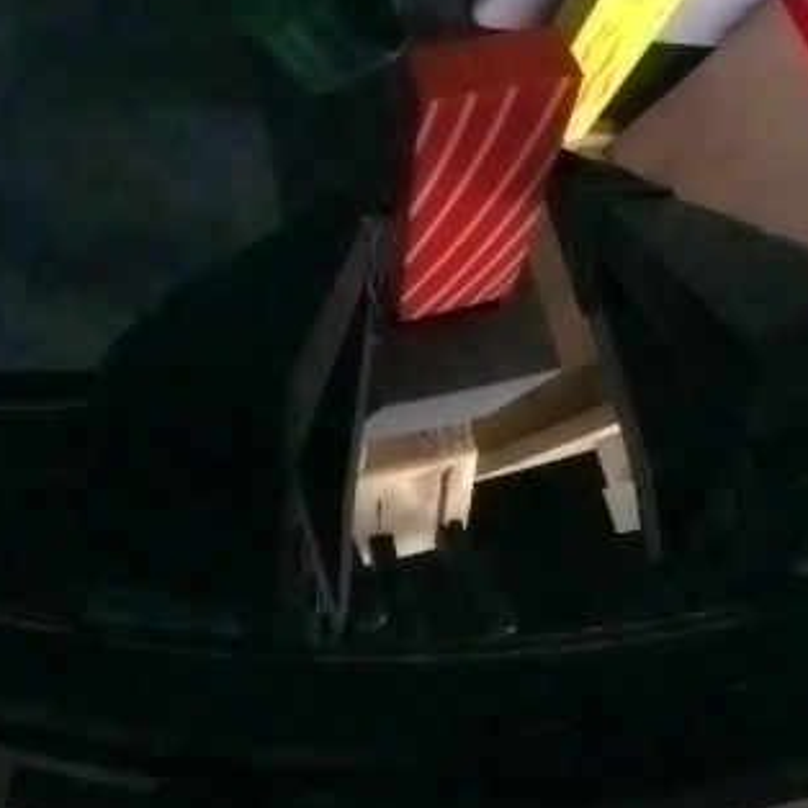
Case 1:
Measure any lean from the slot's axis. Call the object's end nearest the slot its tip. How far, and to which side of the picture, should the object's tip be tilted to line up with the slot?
14° to the left
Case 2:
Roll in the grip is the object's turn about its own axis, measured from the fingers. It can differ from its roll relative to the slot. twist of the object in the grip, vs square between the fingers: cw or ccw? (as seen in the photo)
ccw
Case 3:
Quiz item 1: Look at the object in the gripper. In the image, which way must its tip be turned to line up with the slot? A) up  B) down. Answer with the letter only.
A
